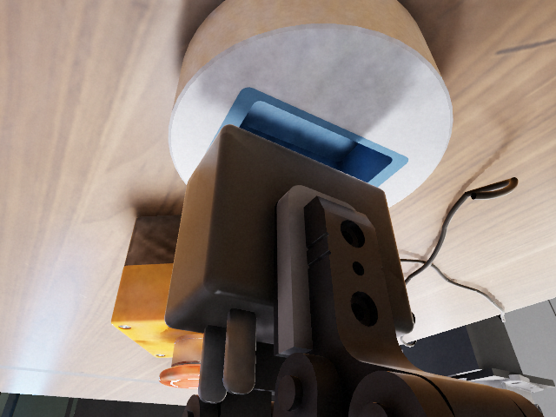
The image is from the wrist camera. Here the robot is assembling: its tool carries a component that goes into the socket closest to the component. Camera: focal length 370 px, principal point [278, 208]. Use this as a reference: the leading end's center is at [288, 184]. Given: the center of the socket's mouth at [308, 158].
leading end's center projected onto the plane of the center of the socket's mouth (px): [286, 137]

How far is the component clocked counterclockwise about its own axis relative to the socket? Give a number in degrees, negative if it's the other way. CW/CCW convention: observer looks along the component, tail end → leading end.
-2

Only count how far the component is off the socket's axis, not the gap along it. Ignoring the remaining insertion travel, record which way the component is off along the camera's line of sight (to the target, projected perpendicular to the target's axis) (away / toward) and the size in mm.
Toward, 11.8 mm

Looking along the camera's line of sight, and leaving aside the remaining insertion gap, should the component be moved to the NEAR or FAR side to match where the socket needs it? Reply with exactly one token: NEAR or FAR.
FAR

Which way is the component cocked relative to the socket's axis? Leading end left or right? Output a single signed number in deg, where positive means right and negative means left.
1

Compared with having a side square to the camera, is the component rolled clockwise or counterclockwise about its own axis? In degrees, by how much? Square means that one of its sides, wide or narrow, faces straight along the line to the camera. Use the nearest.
34° clockwise
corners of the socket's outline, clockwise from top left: [256, 98], [395, 159], [345, 201], [219, 158]
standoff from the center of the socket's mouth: 21.0 mm
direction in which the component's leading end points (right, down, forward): [-0.01, -0.82, 0.57]
